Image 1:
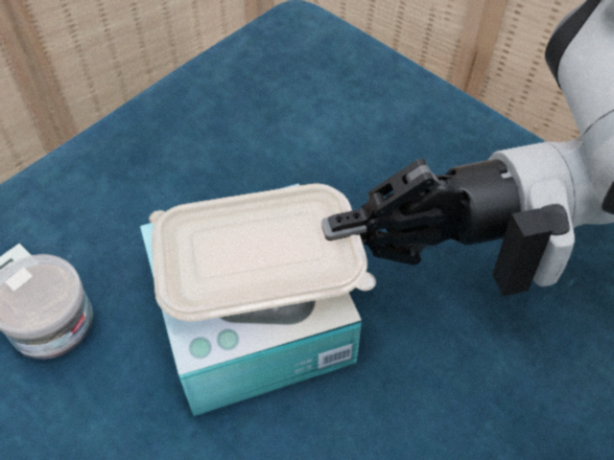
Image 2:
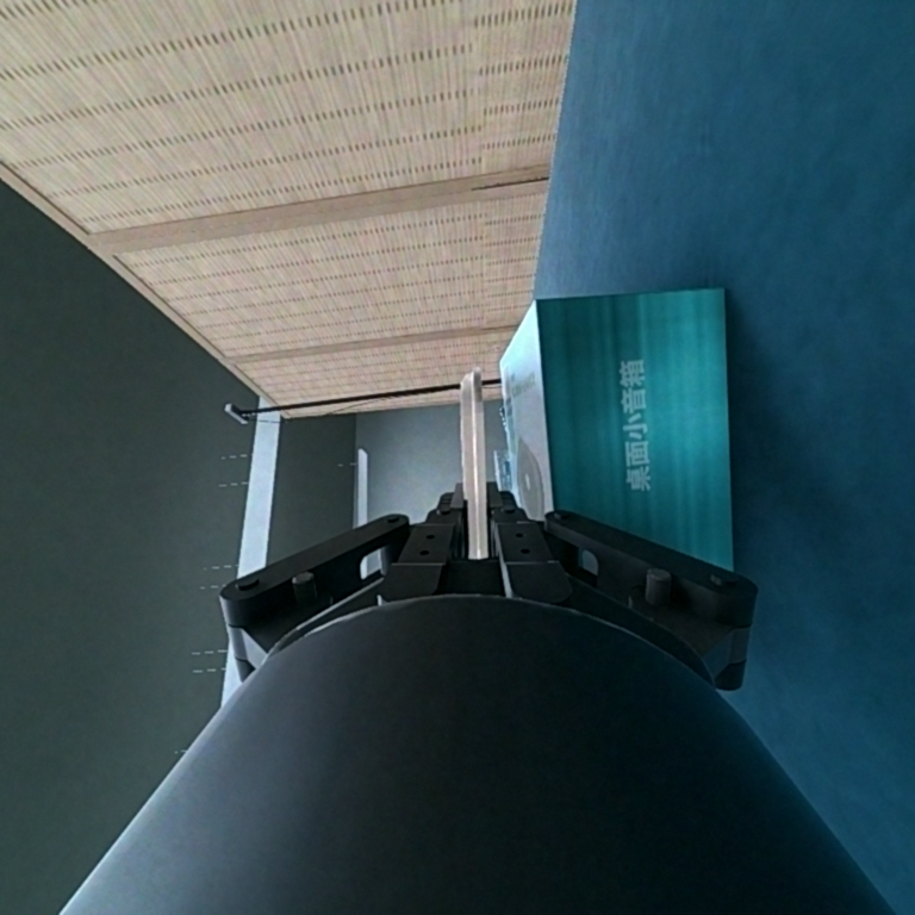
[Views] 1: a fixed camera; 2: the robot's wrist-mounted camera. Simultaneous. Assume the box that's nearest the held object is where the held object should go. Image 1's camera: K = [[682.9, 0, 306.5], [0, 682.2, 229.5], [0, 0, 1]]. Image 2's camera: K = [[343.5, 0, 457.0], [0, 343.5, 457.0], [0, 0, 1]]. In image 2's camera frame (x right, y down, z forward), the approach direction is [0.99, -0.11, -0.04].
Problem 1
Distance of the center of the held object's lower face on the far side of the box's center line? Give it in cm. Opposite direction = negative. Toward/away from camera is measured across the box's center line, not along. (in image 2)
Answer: -1.34
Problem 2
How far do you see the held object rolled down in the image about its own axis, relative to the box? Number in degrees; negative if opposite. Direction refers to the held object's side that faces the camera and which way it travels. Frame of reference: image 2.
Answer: 9
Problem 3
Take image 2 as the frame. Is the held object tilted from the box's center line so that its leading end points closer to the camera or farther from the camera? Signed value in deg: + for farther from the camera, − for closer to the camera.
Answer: -1
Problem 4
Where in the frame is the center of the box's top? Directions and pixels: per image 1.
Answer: (245, 271)
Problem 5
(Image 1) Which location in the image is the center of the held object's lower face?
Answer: (257, 248)
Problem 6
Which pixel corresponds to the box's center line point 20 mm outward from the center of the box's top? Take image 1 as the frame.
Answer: (244, 259)
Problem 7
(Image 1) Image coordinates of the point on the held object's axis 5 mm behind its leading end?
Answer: (256, 245)
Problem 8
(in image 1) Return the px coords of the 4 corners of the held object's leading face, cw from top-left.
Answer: (149, 211), (342, 181), (376, 289), (157, 328)
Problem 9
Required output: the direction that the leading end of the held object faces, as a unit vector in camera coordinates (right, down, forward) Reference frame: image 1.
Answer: [0.02, 0.62, 0.78]
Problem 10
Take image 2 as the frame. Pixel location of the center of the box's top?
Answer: (522, 461)
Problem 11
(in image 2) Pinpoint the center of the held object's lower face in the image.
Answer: (482, 466)
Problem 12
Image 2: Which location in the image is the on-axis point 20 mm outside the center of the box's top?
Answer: (494, 464)
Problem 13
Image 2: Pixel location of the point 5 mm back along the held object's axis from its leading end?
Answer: (474, 467)
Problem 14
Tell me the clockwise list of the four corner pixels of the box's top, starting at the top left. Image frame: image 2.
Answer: (534, 297), (565, 649), (517, 536), (499, 361)
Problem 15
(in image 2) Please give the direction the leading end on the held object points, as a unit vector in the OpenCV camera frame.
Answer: [1.00, -0.04, -0.06]
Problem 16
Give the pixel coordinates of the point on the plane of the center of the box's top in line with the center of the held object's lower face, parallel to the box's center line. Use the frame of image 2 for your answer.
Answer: (525, 462)
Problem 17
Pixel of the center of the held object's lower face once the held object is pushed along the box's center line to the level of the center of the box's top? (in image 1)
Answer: (258, 265)
